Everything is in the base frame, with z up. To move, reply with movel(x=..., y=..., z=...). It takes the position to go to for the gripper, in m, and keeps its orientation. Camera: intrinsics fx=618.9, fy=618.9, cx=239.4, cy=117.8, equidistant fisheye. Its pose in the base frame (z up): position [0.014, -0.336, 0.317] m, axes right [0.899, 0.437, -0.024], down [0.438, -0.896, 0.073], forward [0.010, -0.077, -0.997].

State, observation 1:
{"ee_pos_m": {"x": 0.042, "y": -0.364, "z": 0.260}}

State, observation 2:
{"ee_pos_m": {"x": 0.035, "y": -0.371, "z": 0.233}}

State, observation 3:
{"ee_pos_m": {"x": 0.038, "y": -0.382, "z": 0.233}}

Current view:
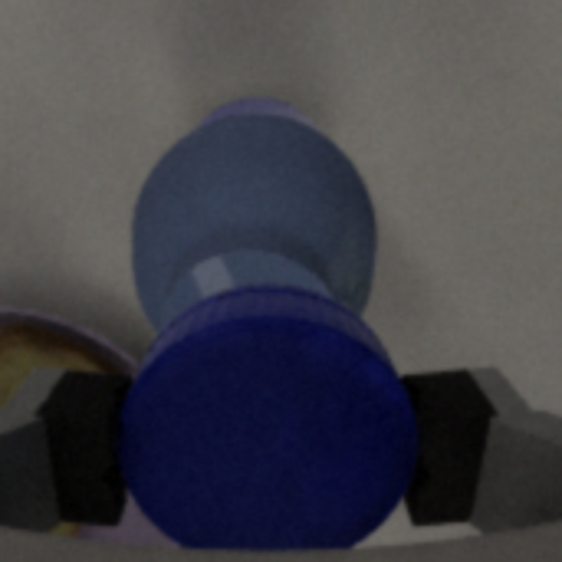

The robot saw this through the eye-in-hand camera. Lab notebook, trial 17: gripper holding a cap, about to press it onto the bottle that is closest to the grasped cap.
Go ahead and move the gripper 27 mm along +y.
movel(x=0.038, y=-0.355, z=0.233)
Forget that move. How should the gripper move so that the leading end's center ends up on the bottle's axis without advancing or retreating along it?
movel(x=0.035, y=-0.381, z=0.233)
